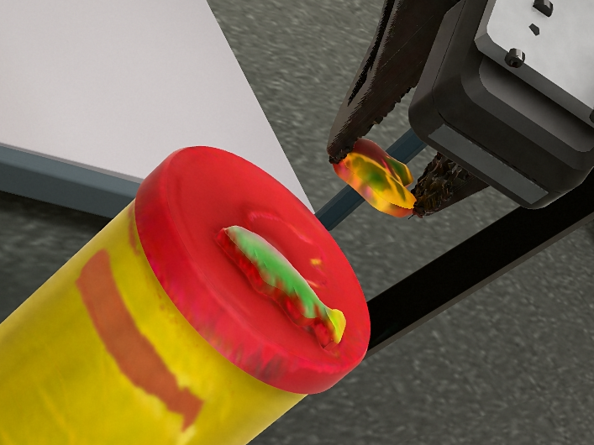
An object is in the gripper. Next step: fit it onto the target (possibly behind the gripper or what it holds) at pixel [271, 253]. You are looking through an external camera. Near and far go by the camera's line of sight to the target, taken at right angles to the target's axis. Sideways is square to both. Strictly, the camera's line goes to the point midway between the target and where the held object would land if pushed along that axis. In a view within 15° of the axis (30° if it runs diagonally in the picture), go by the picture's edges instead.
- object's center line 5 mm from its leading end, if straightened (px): (382, 170)

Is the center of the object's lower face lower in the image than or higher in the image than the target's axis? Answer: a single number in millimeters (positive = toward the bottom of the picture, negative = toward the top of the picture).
4

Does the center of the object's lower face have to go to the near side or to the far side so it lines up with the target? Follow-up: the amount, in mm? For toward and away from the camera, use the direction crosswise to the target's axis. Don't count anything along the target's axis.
7 mm to the far side

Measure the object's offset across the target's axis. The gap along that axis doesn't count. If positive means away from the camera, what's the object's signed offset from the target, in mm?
-7 mm
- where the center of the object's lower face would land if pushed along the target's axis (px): (272, 268)
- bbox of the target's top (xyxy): [163, 144, 371, 367]

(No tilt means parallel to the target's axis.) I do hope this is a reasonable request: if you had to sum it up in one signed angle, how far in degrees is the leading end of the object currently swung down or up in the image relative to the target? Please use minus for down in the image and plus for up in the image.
-3°

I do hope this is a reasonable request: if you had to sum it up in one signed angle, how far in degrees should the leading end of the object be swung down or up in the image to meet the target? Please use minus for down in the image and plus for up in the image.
+3°
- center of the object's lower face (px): (371, 181)

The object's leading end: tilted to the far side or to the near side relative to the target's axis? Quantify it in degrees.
3° to the far side

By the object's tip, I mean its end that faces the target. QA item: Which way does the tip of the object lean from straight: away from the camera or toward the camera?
The tip leans 3° away from the camera.
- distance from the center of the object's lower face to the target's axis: 8 mm
